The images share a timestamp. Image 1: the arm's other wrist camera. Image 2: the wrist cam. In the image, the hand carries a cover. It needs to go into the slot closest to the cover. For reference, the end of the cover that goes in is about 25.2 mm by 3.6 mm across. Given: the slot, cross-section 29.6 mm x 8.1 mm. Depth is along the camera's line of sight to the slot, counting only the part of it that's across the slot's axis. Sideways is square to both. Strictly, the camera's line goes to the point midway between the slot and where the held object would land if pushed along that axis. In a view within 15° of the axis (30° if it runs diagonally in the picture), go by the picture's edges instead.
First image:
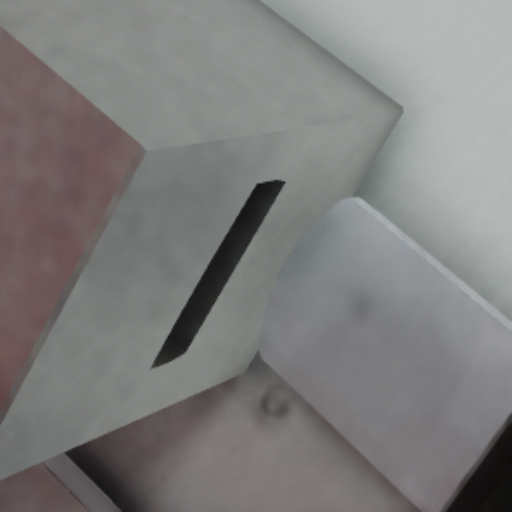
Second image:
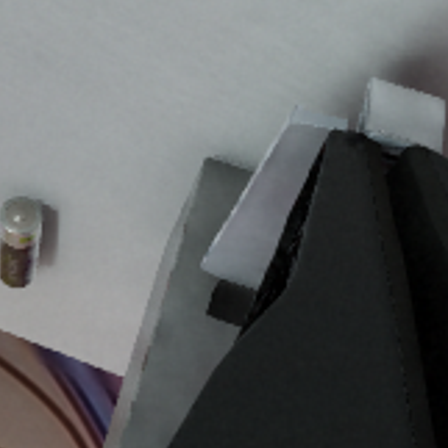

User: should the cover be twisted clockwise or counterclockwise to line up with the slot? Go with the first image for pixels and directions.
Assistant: clockwise

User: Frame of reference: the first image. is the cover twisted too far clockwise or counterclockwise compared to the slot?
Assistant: counterclockwise

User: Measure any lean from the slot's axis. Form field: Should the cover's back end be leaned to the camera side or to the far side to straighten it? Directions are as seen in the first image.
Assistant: The back end should be leaned 4.2° to the far side.

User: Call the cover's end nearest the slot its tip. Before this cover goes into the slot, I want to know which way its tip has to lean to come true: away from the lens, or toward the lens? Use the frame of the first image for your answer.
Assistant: Toward the lens

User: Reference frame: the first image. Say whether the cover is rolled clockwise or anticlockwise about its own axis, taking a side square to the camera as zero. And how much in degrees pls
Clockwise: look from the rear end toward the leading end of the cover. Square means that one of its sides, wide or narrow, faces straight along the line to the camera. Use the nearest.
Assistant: Anticlockwise, 29.1°
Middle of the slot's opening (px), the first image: [217, 275]
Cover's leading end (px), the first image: [289, 262]
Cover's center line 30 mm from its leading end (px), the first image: [475, 424]
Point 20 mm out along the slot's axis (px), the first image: [336, 378]
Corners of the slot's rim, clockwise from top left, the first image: [254, 184], [288, 177], [183, 356], [147, 370]
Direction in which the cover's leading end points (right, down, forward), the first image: [-0.68, -0.57, 0.46]
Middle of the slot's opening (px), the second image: [285, 320]
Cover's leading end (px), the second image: [265, 286]
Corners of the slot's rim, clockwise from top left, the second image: [216, 277], [362, 324], [355, 363], [205, 317]
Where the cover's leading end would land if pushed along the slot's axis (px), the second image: [256, 297]
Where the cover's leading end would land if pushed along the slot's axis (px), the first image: [252, 231]
